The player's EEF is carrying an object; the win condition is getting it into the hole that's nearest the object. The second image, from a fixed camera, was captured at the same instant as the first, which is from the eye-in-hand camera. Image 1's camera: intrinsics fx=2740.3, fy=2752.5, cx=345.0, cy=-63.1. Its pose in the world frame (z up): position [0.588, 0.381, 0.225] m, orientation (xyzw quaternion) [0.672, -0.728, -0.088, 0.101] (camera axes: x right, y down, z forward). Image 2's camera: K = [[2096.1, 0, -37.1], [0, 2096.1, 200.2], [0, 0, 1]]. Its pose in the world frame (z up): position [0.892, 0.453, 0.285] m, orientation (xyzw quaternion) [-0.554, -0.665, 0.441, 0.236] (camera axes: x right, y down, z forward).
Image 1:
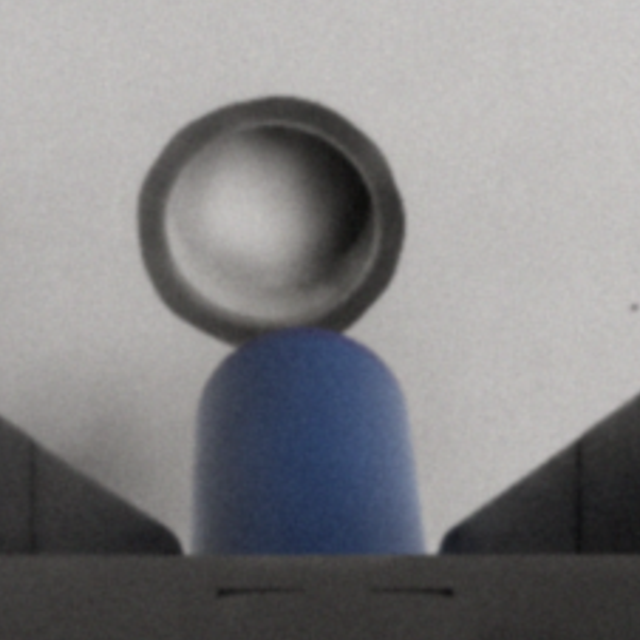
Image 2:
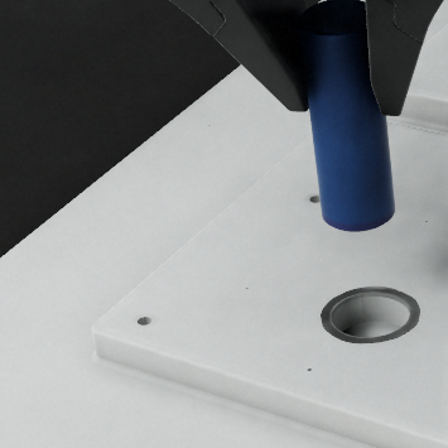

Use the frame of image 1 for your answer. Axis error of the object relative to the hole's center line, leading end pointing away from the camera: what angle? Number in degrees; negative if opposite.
+1.3
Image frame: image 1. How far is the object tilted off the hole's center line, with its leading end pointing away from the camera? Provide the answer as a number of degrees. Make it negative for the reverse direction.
+1.3
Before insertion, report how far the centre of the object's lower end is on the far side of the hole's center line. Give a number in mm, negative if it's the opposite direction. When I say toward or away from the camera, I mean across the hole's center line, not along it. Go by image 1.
+7
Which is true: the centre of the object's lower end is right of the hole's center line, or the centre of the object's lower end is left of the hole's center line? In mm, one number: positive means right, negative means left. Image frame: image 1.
+2
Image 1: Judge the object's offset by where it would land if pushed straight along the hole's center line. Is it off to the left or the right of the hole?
right
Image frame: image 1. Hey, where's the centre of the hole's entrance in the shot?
(270, 224)
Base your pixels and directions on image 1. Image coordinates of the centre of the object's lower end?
(302, 424)
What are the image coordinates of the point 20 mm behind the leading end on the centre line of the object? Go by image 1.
(305, 548)
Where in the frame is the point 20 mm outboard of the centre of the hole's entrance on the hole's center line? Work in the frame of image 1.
(270, 322)
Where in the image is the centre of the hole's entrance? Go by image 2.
(370, 314)
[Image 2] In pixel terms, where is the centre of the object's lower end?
(358, 213)
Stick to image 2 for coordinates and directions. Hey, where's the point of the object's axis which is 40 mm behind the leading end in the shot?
(342, 54)
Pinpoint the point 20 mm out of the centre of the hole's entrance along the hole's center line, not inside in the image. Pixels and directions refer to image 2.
(363, 239)
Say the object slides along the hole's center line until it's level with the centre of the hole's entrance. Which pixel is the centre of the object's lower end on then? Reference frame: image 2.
(366, 295)
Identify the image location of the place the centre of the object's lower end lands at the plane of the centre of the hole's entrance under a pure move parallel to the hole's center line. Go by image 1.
(298, 308)
